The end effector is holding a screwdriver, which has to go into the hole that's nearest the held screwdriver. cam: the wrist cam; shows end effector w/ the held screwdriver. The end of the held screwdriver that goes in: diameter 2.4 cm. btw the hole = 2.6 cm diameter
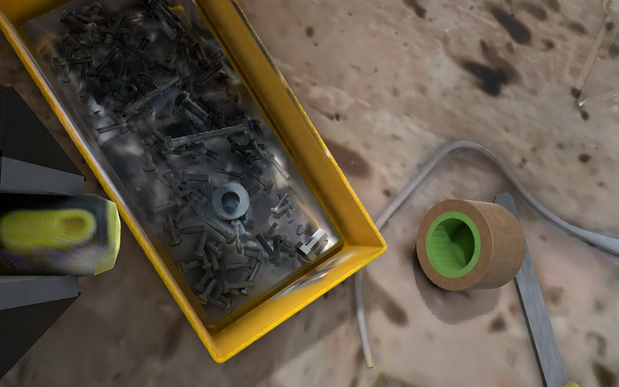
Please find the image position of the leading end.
[119, 235]
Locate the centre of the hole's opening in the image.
[451, 244]
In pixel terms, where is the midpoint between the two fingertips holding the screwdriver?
[34, 235]
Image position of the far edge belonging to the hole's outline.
[430, 243]
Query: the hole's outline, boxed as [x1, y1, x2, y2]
[430, 217, 474, 271]
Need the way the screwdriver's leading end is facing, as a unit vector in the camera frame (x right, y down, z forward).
[0.93, 0.04, 0.37]
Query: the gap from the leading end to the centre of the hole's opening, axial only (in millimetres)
165.2
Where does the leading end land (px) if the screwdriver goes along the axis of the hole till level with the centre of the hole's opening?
[457, 245]
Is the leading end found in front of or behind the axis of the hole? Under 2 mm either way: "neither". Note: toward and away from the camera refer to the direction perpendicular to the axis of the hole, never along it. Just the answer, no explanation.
In front
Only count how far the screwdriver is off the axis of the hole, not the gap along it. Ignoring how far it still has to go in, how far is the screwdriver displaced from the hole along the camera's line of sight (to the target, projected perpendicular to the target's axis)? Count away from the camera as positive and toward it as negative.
-3.3 mm
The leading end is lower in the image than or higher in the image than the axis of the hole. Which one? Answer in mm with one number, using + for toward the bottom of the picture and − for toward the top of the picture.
0.2
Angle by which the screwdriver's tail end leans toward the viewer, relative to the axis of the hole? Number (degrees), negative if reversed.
-18
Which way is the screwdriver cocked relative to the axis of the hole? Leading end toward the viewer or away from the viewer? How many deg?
18° toward
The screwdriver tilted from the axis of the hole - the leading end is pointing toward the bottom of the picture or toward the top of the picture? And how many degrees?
1° up
